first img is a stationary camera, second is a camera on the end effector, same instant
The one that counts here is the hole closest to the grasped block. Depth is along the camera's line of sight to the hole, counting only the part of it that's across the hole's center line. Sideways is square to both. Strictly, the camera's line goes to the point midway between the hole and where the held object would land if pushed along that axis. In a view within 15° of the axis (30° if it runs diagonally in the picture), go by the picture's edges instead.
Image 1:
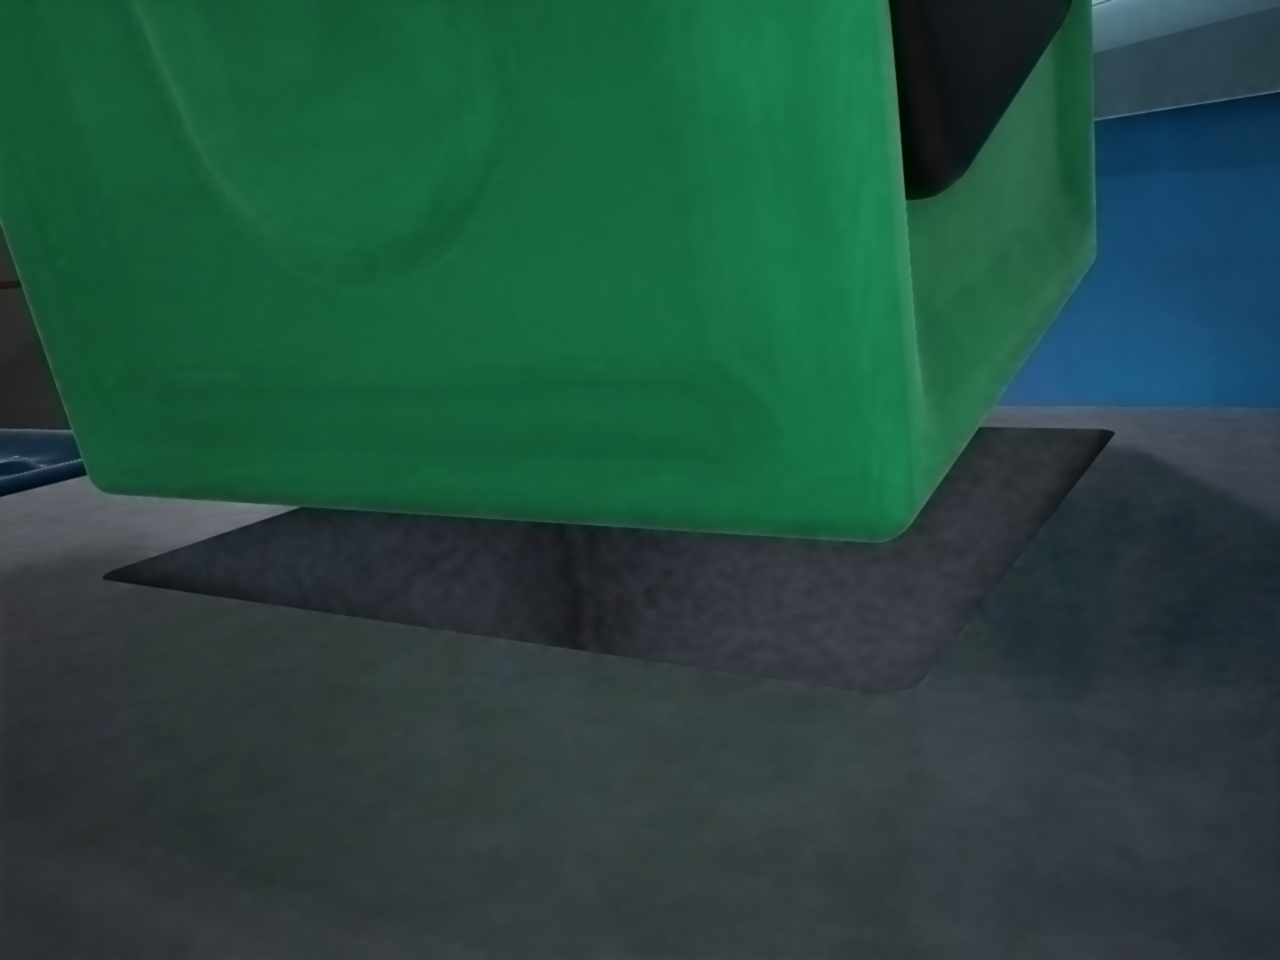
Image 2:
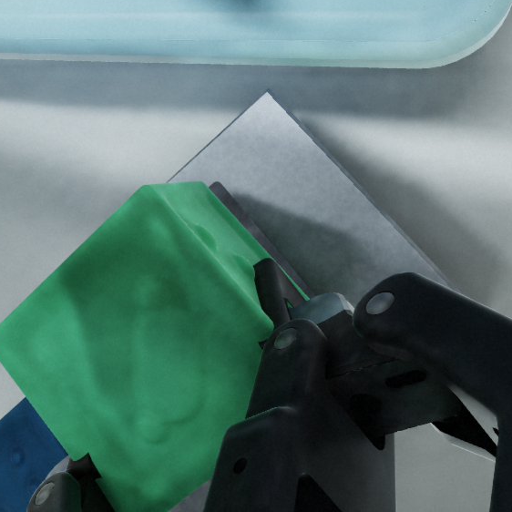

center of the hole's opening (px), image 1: (656, 495)
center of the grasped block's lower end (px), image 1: (642, 374)
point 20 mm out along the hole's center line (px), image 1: (632, 217)
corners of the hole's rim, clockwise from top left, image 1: (89, 577), (562, 419), (1119, 429), (907, 698)
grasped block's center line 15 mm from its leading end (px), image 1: (607, 161)
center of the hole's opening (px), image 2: (206, 304)
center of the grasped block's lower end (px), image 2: (195, 307)
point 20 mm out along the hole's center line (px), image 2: (185, 311)
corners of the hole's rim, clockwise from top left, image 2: (95, 288), (217, 178), (338, 323), (196, 433)
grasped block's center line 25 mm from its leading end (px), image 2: (173, 329)
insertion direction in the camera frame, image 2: [0.39, 0.11, 0.91]
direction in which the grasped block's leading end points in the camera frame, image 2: [0.30, 0.01, 0.95]
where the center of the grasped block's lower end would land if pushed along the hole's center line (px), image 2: (204, 304)
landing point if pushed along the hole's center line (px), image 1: (652, 494)
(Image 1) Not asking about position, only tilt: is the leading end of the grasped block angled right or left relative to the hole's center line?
right
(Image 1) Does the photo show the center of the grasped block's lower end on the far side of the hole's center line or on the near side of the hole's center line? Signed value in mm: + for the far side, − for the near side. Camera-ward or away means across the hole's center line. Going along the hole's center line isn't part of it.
0.6
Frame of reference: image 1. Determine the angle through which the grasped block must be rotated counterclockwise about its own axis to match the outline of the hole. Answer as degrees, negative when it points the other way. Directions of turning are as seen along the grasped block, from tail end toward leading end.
-1.2
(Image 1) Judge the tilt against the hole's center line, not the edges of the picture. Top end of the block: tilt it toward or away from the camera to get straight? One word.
away
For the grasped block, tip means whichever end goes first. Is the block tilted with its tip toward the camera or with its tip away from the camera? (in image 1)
It's tilted 6.8° with its tip away from the camera.
